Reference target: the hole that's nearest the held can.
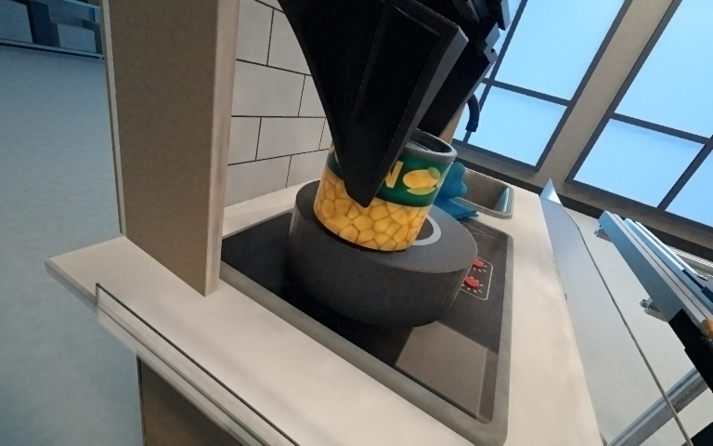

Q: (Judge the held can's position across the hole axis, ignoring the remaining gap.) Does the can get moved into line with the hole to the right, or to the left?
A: right

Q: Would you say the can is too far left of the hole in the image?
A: Yes

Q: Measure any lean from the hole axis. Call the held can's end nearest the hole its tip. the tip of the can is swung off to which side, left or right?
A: left

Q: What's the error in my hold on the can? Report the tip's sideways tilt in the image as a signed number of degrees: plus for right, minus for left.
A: -3°

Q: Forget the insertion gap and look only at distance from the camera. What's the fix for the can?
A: Move it away from the camera.

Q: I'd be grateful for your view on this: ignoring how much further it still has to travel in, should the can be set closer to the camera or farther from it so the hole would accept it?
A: farther
